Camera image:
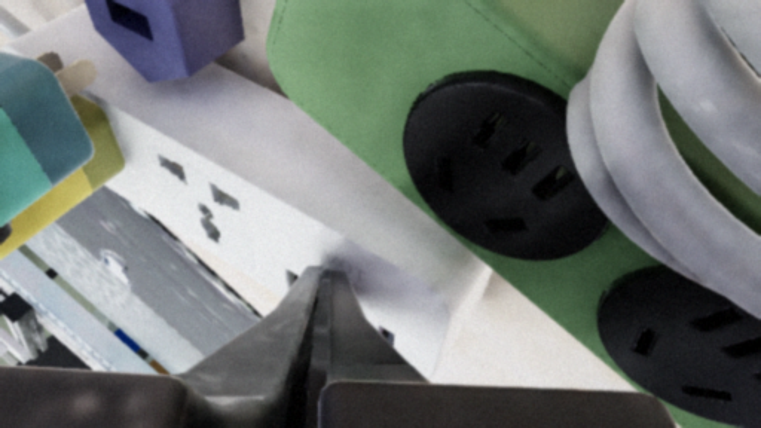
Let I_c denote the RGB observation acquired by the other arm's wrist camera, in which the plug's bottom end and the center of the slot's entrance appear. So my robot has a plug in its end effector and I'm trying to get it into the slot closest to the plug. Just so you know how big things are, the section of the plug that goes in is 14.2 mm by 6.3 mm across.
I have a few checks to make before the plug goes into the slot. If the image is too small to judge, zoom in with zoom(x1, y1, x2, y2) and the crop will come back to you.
zoom(0, 0, 220, 220)
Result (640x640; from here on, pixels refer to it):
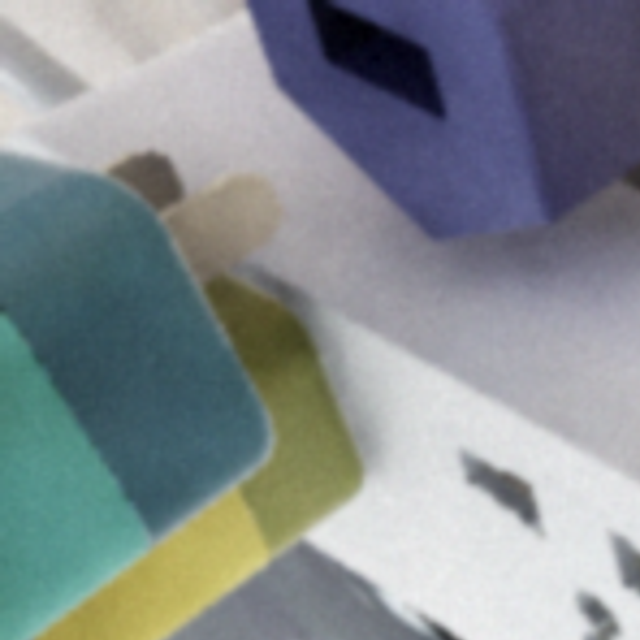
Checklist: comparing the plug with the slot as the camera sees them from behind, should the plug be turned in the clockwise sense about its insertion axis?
Yes
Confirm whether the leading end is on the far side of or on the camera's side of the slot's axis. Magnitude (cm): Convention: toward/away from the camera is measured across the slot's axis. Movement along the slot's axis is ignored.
far side, 1.0 cm
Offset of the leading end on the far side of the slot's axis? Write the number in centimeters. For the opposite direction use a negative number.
1.0
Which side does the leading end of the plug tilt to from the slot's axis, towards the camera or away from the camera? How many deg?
away, 5°
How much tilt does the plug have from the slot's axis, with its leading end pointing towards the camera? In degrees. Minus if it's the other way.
-5
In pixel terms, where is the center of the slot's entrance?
(375,55)
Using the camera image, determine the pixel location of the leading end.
(221,181)
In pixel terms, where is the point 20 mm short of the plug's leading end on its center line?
(19,303)
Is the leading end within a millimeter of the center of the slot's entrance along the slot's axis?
no
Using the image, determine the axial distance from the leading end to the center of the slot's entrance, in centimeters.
1.4 cm
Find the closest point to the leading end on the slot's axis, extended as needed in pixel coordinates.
(241,130)
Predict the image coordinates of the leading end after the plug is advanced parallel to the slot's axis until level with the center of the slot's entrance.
(349,108)
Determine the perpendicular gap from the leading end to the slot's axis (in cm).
1.0 cm
